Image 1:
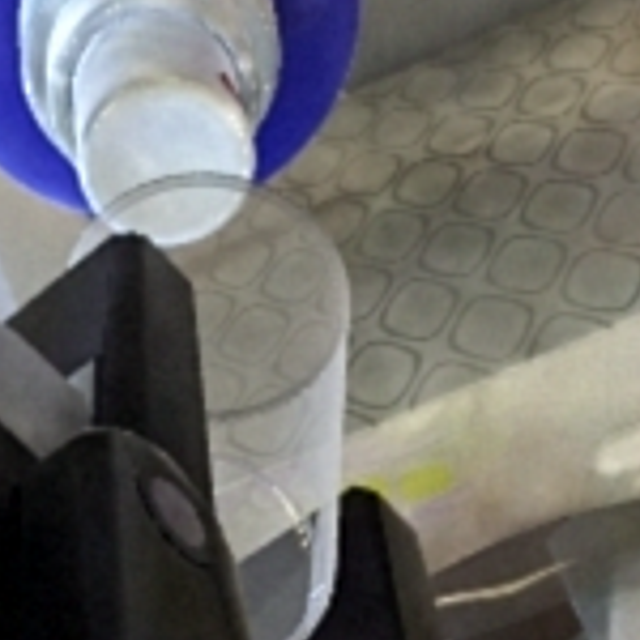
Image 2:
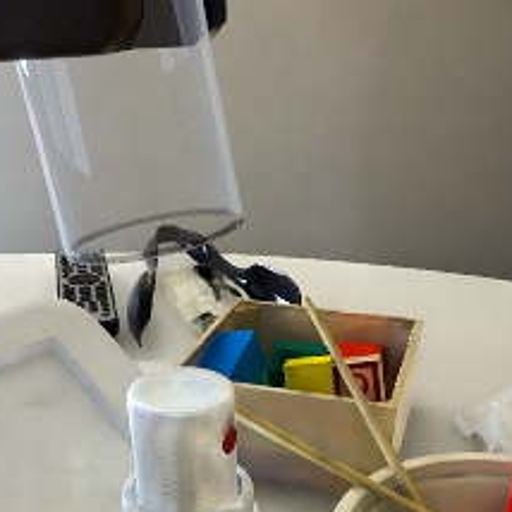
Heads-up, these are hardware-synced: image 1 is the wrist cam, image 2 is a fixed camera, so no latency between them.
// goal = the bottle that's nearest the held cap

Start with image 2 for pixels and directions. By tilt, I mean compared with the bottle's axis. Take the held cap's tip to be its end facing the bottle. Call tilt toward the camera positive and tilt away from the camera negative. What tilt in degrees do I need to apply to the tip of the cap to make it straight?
-3°
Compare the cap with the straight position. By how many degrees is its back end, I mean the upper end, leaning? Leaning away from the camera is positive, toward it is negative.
+3°
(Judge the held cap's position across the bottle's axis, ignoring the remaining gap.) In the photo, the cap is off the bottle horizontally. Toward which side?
The left side
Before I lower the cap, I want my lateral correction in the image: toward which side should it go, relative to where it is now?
The right.
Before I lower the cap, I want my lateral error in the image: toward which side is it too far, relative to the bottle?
The left.
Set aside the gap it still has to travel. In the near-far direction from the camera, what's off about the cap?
It's too near the camera.
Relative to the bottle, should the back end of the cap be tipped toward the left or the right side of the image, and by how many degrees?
Toward the right side, 9 degrees
